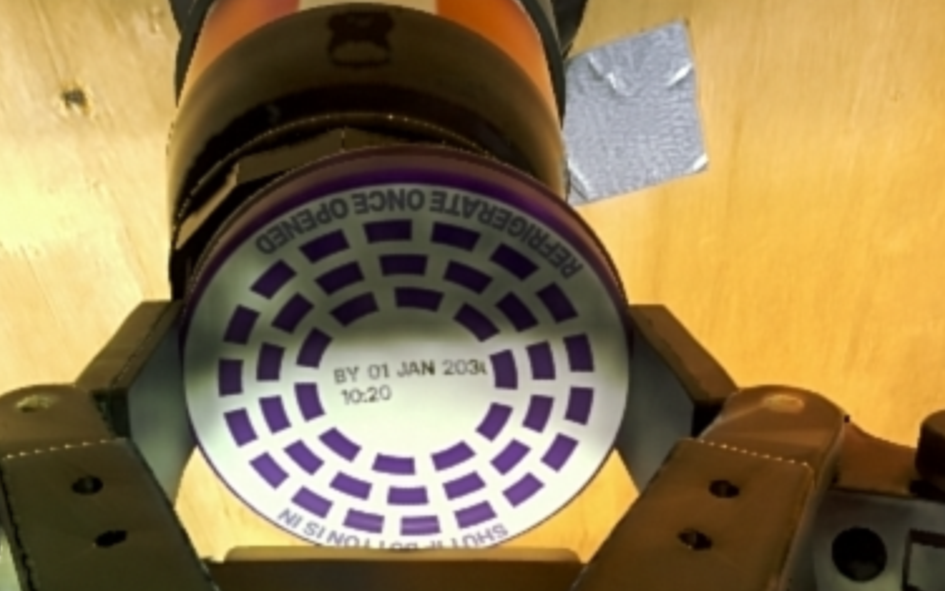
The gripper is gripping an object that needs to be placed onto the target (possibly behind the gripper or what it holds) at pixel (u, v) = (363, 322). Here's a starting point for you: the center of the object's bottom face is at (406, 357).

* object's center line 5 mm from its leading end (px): (406, 375)
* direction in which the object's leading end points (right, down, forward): [0.01, -0.51, 0.86]
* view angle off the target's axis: 41°
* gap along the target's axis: 0.0070 m
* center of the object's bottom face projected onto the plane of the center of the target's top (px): (405, 326)
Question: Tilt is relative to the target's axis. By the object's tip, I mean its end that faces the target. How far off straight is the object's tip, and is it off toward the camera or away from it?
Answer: 11°, away from the camera
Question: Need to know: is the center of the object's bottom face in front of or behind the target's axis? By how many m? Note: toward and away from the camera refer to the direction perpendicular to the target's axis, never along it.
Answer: behind, 0.0006 m
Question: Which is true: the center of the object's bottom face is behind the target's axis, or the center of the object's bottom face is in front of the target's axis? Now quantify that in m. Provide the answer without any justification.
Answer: behind, 0.0006 m
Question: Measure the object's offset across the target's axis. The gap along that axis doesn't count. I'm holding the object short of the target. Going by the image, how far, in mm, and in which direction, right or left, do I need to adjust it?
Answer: 6.5 mm, left
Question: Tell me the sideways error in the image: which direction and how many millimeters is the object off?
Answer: Right, 6.5 mm
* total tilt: 11°
